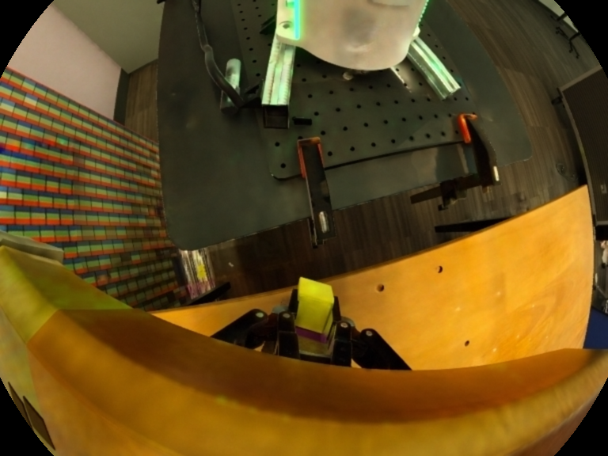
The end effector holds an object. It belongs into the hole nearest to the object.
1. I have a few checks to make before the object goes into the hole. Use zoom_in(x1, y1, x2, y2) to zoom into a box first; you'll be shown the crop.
zoom_in(270, 240, 370, 340)
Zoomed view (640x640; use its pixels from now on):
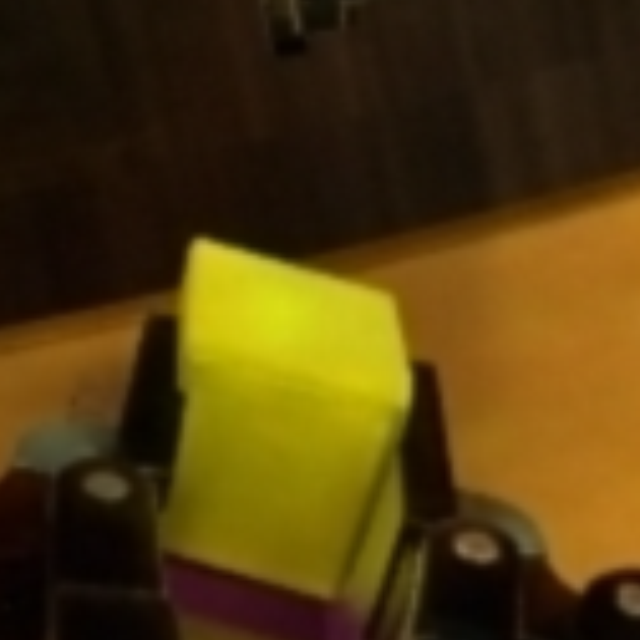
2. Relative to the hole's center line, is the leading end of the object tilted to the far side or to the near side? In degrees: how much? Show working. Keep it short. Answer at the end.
Leading end at x=241, y=511
30 mm back along its center line: x=288, y=346
If it were straight, that would be at x=287, y=345
The difference has a component of 0.7 px to the near side
At about 4.22 px/mm, that's 0.7 / 4.22 = 0.2 mm
Its tail end leans asin(0.2 / 30) = 0° that way
=> 0°
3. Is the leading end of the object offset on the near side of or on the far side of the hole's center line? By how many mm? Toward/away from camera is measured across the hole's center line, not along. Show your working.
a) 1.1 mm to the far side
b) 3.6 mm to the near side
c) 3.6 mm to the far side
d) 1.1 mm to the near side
Leading end at x=241, y=511, hole at x=253, y=560
Gap along the axis ≈ 5.3 mm
Pushed straight in, it lands at x=233, y=537
Its miss has a component of 16.5 px to the far side
Scale that way ≈ 4.57 px/mm
Offset = 16.5 / 4.57 = 3.6 mm
=> c
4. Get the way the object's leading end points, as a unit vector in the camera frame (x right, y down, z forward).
[-0.20, 0.92, 0.33]
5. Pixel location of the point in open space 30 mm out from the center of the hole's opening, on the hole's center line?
x=300, y=399
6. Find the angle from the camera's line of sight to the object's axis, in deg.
49°
